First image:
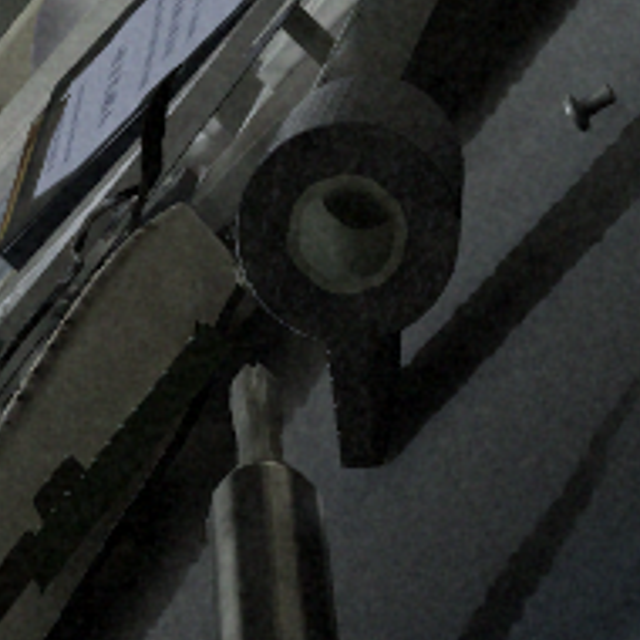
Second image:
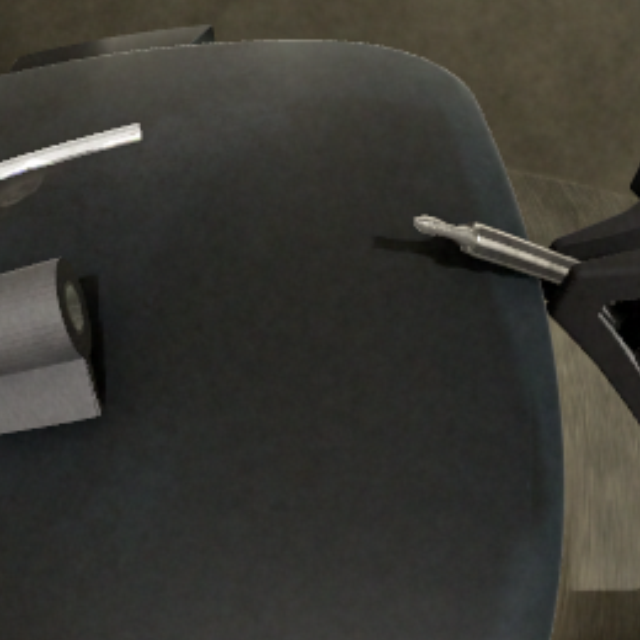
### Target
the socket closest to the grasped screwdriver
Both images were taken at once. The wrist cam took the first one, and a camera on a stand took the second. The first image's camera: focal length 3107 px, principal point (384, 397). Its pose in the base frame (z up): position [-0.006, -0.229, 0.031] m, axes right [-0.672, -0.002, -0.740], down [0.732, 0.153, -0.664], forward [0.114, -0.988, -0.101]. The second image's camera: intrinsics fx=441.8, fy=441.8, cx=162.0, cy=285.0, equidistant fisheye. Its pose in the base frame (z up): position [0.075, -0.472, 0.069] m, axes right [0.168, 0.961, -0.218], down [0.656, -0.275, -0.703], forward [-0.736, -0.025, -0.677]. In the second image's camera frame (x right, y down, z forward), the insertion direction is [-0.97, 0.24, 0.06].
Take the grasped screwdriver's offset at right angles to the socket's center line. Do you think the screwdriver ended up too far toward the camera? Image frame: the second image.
Yes
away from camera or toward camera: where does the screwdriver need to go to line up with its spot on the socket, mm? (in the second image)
away from camera, 3.0 mm
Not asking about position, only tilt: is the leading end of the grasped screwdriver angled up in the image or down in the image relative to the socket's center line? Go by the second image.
up
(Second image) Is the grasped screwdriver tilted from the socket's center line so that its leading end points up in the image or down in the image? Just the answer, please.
up
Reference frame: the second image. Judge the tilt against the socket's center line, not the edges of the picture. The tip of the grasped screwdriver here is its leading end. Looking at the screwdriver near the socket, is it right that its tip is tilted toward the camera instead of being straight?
Yes
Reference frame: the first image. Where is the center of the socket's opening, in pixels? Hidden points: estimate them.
(347, 234)
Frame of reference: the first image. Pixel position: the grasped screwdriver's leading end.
(253, 370)
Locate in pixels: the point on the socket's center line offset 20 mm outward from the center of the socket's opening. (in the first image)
(335, 268)
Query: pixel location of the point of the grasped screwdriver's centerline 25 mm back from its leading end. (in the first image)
(274, 615)
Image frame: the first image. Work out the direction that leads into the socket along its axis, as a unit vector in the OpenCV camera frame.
[0.03, -0.19, 0.98]
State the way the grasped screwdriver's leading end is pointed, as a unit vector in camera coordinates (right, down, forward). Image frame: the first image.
[-0.08, -0.57, 0.82]
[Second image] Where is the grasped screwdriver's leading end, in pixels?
(413, 220)
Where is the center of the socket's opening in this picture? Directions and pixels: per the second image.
(74, 307)
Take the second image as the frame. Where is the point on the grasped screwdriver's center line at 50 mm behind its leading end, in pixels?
(567, 272)
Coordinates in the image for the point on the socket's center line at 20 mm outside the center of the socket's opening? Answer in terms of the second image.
(181, 280)
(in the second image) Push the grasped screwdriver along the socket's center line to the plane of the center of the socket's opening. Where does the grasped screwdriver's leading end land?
(70, 307)
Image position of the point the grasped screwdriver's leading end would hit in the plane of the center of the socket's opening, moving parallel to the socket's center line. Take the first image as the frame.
(310, 233)
